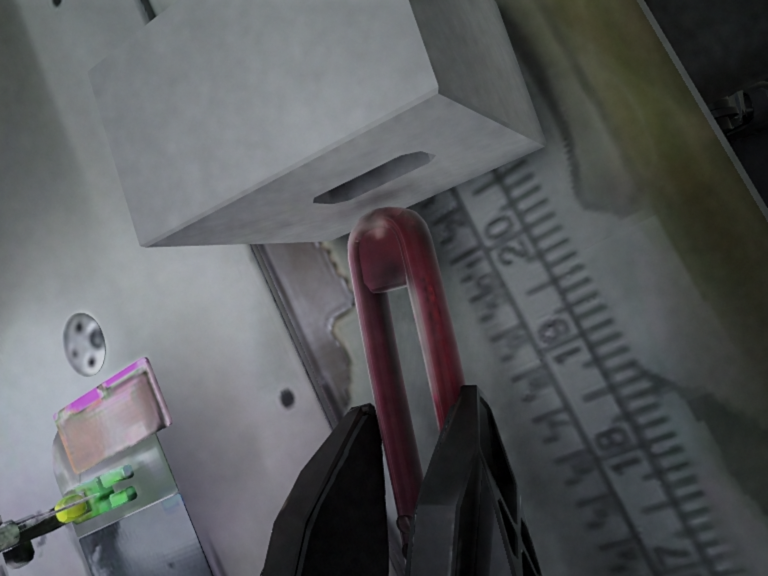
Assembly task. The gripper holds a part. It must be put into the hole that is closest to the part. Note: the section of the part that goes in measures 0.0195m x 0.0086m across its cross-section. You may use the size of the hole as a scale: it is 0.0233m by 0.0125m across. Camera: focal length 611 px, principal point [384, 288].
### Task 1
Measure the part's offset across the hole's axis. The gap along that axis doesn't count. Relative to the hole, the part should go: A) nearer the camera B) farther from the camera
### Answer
A
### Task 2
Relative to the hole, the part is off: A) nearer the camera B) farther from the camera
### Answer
B
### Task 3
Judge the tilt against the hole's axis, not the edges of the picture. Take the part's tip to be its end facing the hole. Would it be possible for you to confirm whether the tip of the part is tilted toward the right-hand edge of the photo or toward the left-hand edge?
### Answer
It is tilted toward the right-hand edge.
